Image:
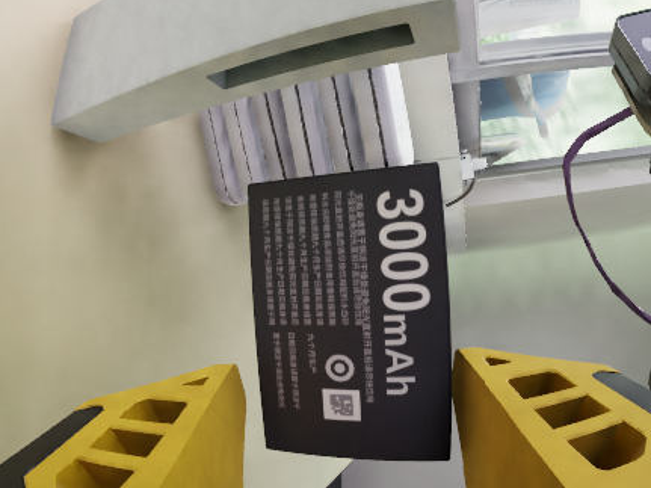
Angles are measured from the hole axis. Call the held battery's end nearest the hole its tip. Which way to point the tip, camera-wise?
Away from the camera.
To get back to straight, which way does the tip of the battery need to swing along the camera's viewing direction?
Away from the camera
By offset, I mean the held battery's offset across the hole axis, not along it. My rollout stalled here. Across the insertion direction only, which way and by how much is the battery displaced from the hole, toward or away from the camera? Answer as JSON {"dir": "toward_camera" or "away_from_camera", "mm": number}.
{"dir": "away_from_camera", "mm": 14}
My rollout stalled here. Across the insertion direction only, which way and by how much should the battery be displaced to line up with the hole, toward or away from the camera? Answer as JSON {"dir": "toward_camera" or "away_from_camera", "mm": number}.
{"dir": "toward_camera", "mm": 14}
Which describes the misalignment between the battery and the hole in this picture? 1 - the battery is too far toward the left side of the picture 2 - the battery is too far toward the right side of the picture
2
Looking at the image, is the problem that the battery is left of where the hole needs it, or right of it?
It's right of it.
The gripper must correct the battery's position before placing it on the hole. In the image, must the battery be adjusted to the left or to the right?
To the left
